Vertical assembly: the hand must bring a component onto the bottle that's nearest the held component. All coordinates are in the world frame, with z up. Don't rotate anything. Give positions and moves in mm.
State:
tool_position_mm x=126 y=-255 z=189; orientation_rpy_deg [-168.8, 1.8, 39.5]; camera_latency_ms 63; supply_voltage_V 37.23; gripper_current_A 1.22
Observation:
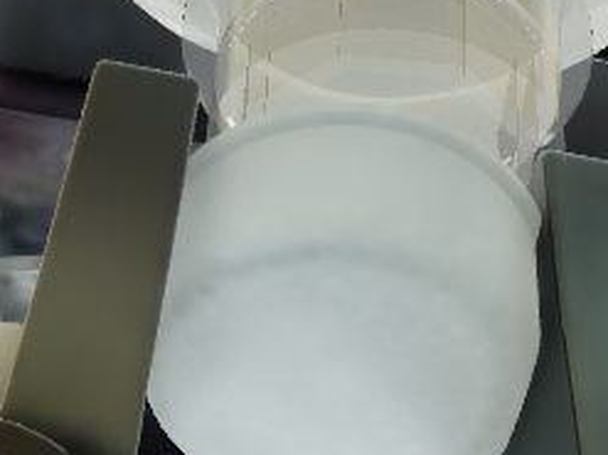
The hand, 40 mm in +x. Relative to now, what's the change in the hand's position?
x=40 y=0 z=0

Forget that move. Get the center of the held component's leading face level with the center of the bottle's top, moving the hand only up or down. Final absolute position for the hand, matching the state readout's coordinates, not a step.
x=126 y=-255 z=185
